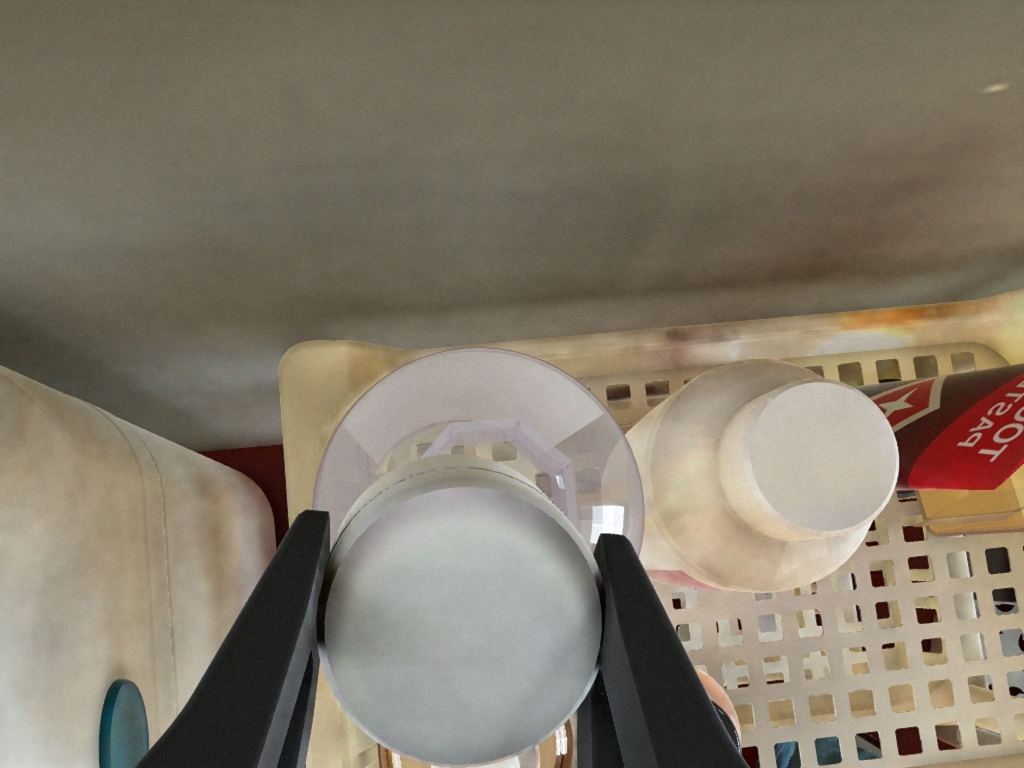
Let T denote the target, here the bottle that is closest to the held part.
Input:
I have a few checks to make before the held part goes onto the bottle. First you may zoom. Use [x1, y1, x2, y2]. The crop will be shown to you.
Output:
[90, 138, 720, 768]
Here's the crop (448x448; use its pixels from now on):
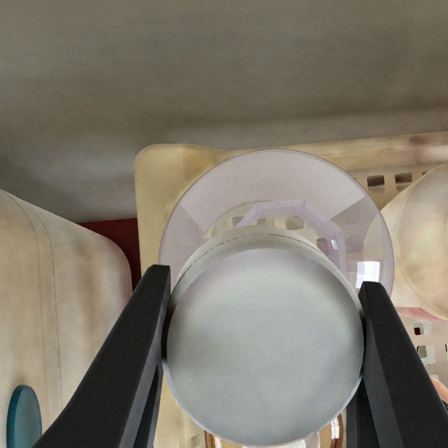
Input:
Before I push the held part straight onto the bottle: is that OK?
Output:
Not yet. Tilt the held part's upper end 10° toward the top of the picture, pivoting on its leading end. Shift the held part 5.9 mm to the right and 10.6 mm toward the top of the picture. Then guide it straight on.
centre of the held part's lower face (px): (258, 312)
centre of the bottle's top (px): (286, 260)
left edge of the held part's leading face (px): (169, 313)
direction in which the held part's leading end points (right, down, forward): [-0.10, 0.00, 1.00]
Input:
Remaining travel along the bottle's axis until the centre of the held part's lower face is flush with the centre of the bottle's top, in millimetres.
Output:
Hard to tell when looking along the axis: about 13 to 29 mm. A side view would help.
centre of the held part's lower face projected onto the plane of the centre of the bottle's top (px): (257, 311)
